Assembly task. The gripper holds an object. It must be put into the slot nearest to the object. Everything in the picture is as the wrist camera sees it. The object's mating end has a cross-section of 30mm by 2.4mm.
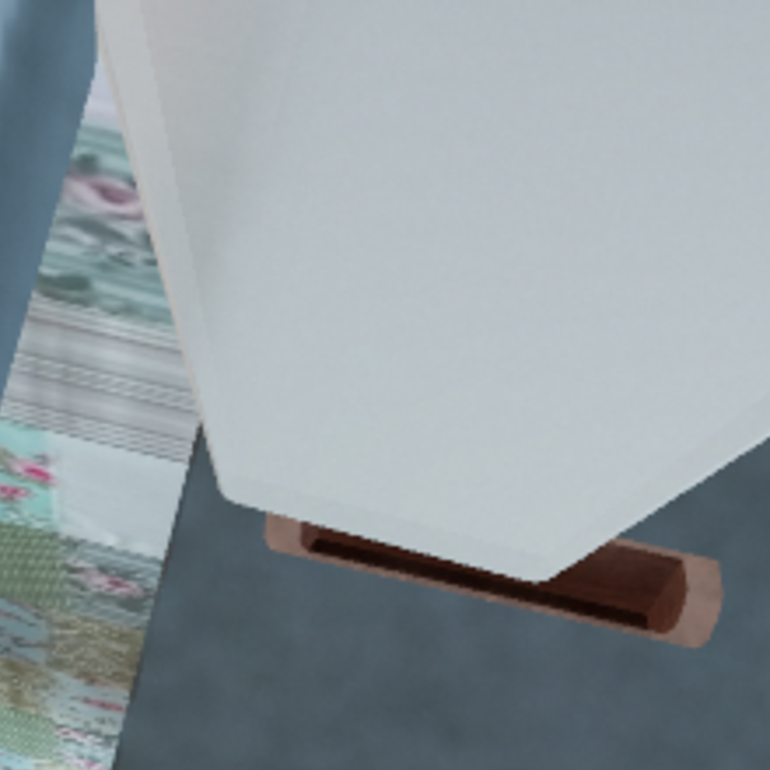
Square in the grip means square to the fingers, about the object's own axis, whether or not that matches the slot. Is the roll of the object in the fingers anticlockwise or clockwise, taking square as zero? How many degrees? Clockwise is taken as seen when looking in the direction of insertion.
Clockwise, 1 degree
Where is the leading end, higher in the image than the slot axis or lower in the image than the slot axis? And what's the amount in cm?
Higher, 0.16 cm
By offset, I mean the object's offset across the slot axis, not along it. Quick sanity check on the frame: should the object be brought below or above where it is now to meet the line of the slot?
Below
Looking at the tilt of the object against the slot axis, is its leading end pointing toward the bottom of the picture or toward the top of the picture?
Up
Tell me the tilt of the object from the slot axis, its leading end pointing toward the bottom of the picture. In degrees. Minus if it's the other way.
-10
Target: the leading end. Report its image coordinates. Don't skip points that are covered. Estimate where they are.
(385, 529)
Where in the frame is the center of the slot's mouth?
(493, 555)
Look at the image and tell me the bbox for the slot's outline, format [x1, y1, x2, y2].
[300, 481, 687, 629]
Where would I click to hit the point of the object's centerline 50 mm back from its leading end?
(410, 469)
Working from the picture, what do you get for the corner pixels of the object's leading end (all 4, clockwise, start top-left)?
(232, 474), (547, 558), (539, 585), (224, 500)
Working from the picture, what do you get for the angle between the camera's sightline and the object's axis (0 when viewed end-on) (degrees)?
5 degrees
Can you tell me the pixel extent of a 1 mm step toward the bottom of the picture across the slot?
11.0
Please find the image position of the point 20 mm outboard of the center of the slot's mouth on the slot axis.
(516, 496)
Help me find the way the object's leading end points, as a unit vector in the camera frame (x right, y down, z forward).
[0.06, 0.00, 1.00]
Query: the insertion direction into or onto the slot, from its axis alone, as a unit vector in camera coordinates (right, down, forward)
[0.04, 0.17, 0.98]
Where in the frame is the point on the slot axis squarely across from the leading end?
(496, 546)
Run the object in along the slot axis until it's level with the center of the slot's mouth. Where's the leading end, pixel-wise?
(383, 538)
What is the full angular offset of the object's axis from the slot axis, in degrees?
10 degrees
